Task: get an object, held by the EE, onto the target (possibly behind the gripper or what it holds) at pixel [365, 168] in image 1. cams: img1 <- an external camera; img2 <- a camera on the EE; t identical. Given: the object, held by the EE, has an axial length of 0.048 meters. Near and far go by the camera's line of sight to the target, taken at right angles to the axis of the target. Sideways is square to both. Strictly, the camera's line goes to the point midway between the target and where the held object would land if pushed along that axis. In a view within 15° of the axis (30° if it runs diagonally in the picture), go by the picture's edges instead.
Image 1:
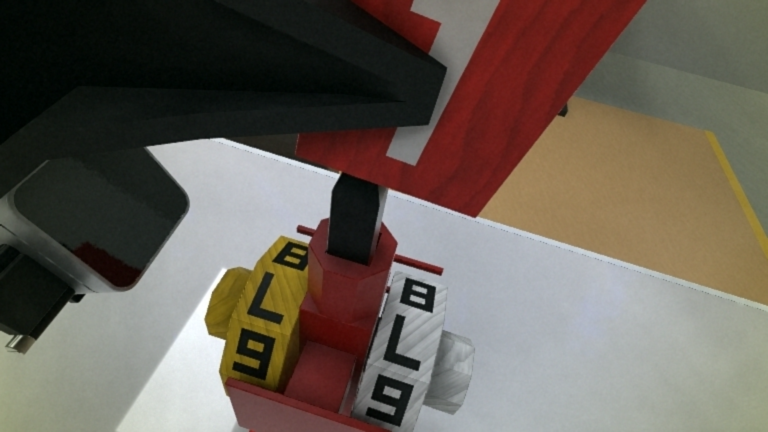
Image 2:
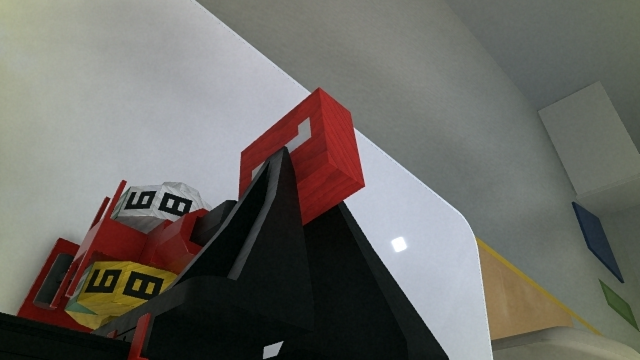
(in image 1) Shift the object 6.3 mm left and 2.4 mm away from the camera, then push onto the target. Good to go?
No. Tilt the object's rear end 9 deg left and 4 deg away from the camera, pivoting on its leading end. Twist it 10 deg clockwise, as seen from its rear end. Then make that move, and slide it straight on.
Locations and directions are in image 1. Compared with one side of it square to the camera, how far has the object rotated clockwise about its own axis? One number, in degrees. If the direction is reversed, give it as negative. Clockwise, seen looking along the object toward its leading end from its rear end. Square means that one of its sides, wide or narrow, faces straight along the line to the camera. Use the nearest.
-7
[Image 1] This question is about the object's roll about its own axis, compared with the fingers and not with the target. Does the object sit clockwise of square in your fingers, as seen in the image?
No
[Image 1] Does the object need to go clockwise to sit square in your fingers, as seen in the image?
Yes
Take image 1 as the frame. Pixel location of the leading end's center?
[394, 158]
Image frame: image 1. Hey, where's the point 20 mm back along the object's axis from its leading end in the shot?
[427, 84]
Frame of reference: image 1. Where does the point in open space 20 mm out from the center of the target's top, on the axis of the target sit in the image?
[376, 92]
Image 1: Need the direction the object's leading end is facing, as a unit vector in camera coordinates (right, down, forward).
[-0.29, 0.59, 0.76]
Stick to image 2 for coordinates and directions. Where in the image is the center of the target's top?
[241, 213]
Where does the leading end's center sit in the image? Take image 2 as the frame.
[256, 196]
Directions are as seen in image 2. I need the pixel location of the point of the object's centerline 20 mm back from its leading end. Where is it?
[289, 172]
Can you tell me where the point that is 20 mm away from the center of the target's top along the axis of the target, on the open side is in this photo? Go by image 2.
[270, 195]
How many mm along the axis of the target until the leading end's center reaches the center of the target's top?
6.3 mm
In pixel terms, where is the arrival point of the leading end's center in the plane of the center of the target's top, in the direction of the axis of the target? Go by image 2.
[248, 201]
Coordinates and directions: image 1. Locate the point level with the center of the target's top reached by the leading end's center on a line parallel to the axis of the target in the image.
[390, 179]
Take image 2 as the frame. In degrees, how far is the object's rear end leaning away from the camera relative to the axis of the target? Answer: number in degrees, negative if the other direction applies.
9
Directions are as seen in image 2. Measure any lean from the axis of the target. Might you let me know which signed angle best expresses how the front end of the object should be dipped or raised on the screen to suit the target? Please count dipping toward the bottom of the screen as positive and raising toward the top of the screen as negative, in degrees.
-3°
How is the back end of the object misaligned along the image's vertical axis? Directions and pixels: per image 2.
Tilted up
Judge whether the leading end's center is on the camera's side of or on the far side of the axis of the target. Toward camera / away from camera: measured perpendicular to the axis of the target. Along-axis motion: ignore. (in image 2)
far side
